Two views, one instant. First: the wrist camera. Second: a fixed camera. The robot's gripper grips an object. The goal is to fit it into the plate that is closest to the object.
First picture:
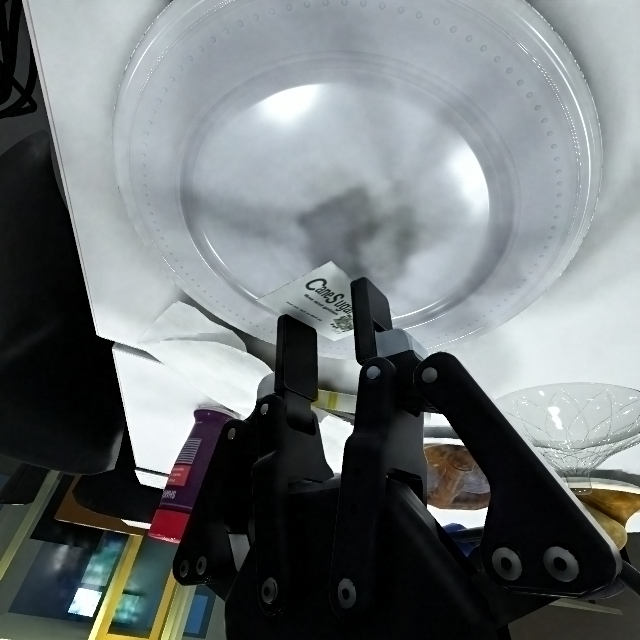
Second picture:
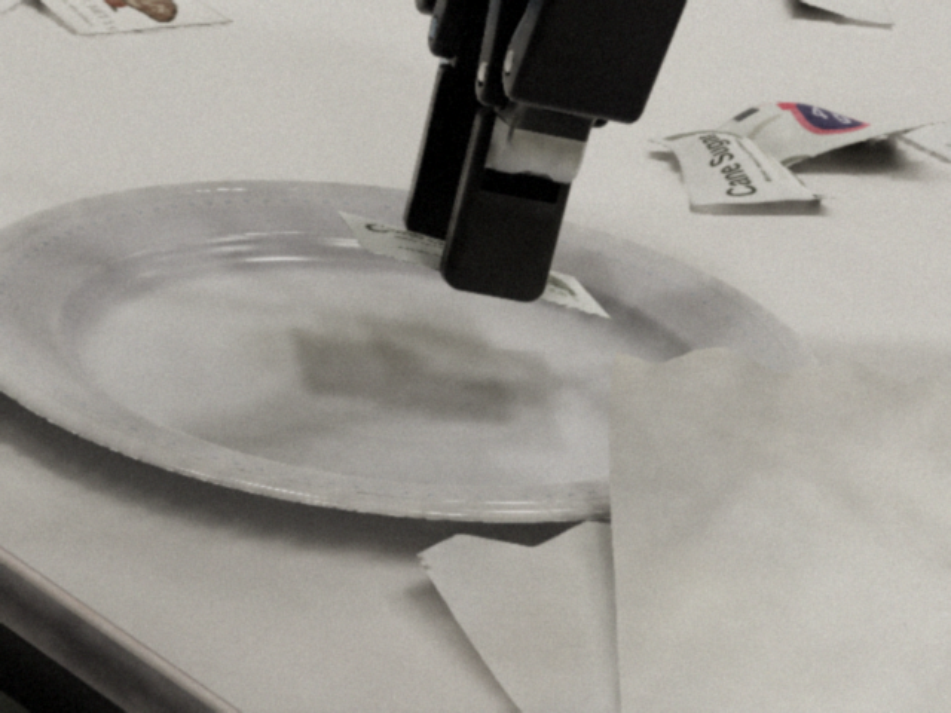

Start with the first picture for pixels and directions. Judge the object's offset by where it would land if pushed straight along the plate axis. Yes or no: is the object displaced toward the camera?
No
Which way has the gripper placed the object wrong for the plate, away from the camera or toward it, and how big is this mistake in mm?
Away from the camera, 16.3 mm.
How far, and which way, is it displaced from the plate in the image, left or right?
2.2 mm right
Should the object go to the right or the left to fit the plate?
It should go to the left.
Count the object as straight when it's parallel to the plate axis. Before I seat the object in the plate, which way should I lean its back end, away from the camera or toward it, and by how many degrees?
Toward the camera, by 5 degrees.
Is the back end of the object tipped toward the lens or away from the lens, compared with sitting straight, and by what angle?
Away from the lens, 5°
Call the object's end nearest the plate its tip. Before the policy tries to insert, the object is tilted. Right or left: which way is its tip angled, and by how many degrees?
Left, 14 degrees
